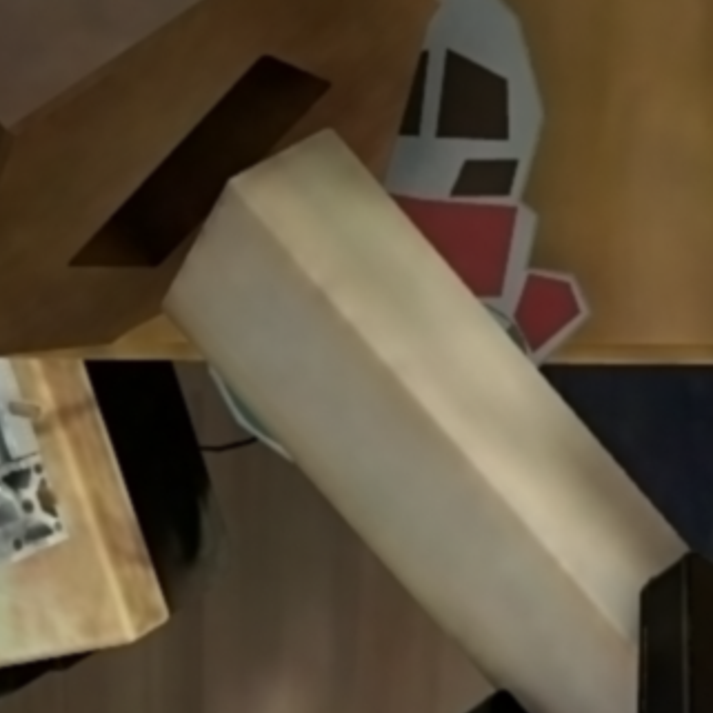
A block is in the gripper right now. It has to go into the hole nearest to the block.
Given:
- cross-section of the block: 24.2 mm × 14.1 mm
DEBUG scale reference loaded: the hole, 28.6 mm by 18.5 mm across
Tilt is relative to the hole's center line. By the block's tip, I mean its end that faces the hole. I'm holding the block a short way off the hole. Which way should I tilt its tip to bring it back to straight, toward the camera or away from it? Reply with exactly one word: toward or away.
away
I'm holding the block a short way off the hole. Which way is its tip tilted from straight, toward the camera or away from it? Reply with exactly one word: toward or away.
toward
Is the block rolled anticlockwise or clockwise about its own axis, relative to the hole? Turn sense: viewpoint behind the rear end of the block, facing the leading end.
anticlockwise
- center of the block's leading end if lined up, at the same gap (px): [243, 215]
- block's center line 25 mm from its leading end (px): [402, 406]
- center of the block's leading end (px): [240, 219]
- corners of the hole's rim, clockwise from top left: [263, 52], [334, 83], [157, 267], [64, 266]
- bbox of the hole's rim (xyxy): [64, 52, 334, 267]
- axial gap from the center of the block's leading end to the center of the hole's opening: 5.8 mm
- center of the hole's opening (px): [205, 171]
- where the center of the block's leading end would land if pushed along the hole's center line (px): [202, 175]
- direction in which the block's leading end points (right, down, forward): [-0.65, -0.76, -0.08]
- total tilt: 3°
